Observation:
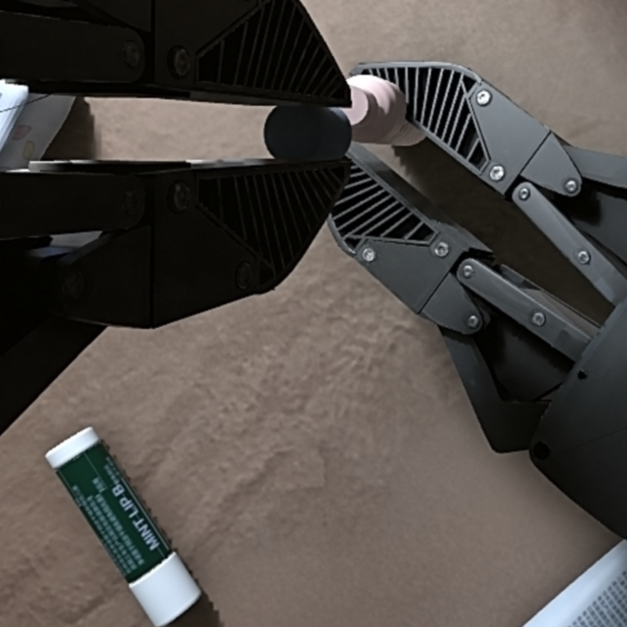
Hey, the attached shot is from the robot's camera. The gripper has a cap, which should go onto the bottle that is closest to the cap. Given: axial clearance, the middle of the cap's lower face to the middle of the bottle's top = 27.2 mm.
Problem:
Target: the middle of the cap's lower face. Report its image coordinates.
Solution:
[326, 134]

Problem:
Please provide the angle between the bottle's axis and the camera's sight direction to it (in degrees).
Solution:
17 degrees

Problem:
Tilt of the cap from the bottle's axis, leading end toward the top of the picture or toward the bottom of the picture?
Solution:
Up

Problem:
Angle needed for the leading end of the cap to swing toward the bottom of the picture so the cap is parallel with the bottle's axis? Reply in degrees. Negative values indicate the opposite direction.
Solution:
2

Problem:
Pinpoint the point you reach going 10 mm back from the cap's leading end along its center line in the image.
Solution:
[302, 133]

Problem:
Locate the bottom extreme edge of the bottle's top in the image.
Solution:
[344, 125]

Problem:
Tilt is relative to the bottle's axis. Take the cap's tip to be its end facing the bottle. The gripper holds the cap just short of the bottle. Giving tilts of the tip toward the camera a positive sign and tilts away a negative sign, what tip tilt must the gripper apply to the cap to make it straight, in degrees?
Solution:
-15°

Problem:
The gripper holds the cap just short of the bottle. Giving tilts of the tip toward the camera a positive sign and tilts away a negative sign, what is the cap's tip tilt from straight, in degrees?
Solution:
+15°

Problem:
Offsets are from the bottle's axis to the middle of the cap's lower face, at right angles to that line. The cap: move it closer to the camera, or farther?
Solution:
Farther

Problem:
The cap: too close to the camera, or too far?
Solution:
Too close

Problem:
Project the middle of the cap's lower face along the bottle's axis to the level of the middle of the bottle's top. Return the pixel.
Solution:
[358, 136]

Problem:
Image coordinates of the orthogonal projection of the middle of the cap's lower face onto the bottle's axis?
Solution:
[314, 98]

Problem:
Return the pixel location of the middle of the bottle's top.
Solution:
[347, 105]
